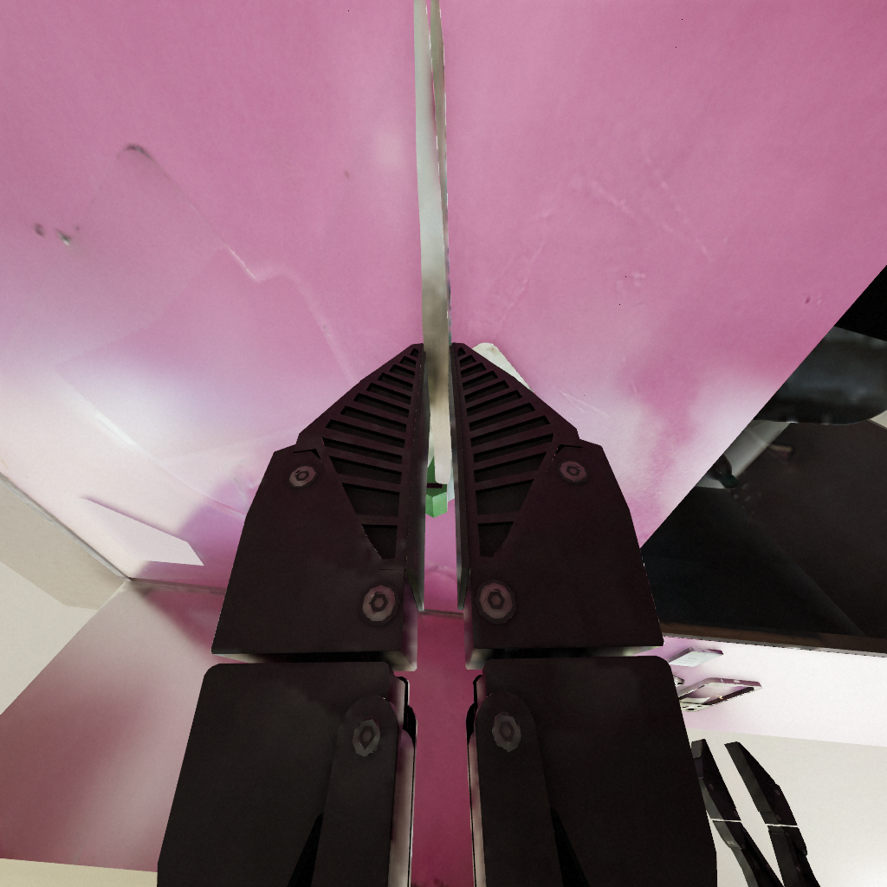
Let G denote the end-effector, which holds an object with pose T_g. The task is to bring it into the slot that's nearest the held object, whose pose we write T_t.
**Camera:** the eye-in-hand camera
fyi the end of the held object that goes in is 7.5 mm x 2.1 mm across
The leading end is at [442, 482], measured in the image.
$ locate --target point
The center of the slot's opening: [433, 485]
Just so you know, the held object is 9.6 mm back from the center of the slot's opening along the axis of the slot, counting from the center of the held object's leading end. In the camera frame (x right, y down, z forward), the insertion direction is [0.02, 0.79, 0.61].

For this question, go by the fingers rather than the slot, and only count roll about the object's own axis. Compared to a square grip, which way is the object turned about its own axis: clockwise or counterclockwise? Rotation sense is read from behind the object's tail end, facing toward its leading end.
Clockwise

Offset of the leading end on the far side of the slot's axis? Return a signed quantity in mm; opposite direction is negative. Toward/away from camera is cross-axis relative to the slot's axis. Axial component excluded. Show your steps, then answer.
Leading end at [442, 482], slot at [433, 485]
Gap along the axis ≈ 9.6 mm
Pushed straight in, it lands at [443, 494]
Its miss has a component of 9.8 px to the near side
Scale that way ≈ 1.38 px/mm
Offset = 9.8 / 1.38 = 7.1 mm
Answer: -7.1

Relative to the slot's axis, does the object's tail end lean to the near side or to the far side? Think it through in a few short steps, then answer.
If it were straight, the object would be seen about 44° from end-on
It's seen about 29° from end-on
Its tail end leans 44 - 29 = 15° to the near side, so its leading end points to the far side
Answer: Near side

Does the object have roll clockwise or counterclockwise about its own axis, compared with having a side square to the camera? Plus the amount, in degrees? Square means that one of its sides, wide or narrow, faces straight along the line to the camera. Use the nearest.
Clockwise, 10°
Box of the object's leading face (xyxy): [436, 479, 448, 484]
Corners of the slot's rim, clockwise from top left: [425, 482], [442, 483], [441, 488], [425, 487]
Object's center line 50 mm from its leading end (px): [441, 415]
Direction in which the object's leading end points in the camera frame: [0.01, 0.60, 0.80]
